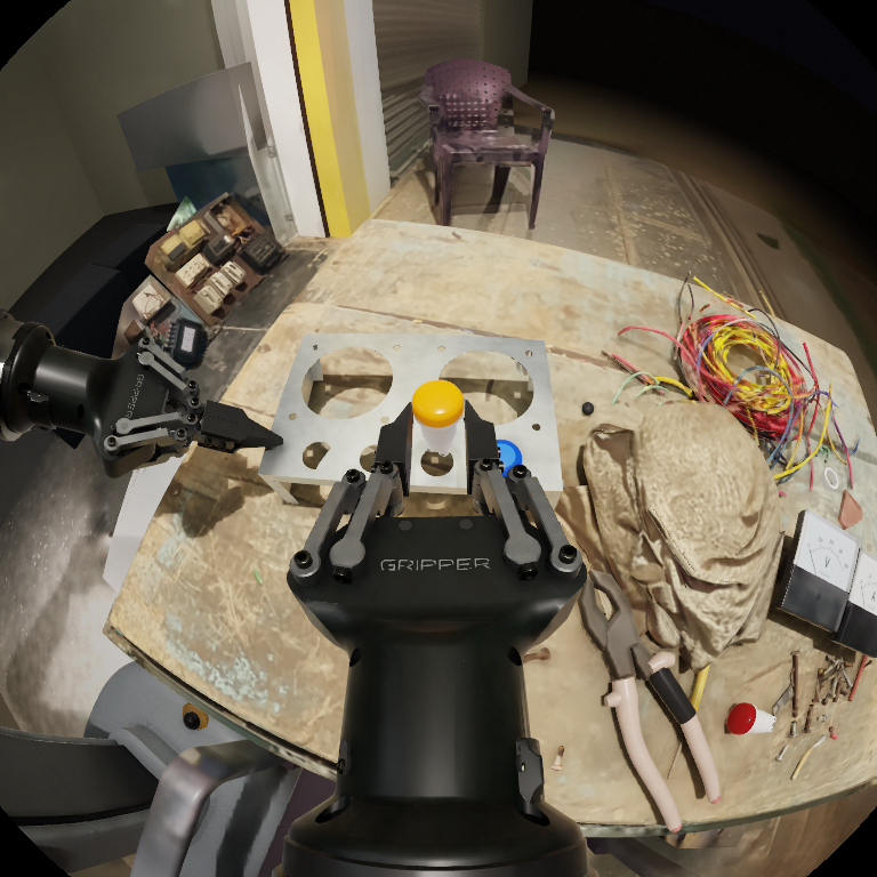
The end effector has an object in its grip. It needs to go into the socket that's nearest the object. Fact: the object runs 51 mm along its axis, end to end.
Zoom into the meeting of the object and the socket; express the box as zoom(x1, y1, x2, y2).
zoom(360, 380, 480, 500)
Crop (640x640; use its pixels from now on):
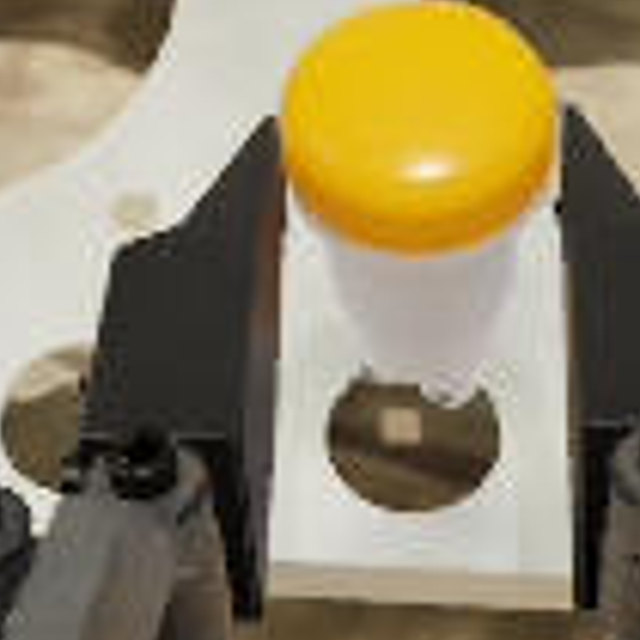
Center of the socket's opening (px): (413, 433)
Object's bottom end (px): (426, 358)
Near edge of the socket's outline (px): (415, 514)
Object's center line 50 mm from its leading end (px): (415, 83)
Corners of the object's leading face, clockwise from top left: (389, 302), (499, 337), (463, 416), (352, 379)
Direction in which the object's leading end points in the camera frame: [0.02, 0.55, 0.84]
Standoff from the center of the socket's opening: 0.0150 m
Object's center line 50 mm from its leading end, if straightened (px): (421, 98)
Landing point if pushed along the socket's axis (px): (427, 419)
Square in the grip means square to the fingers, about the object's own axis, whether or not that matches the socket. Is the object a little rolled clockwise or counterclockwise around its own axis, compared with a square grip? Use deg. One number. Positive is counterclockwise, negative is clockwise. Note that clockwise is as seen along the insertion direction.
-23
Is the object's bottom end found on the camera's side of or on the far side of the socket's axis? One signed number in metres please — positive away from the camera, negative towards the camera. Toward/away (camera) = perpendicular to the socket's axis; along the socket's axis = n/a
0.0020
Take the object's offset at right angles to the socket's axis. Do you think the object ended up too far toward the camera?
No
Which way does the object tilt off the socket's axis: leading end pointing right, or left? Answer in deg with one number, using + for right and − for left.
1
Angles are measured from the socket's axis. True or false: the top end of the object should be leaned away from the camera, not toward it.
False
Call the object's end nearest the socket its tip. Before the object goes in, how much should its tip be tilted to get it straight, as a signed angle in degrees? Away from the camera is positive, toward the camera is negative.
+2°
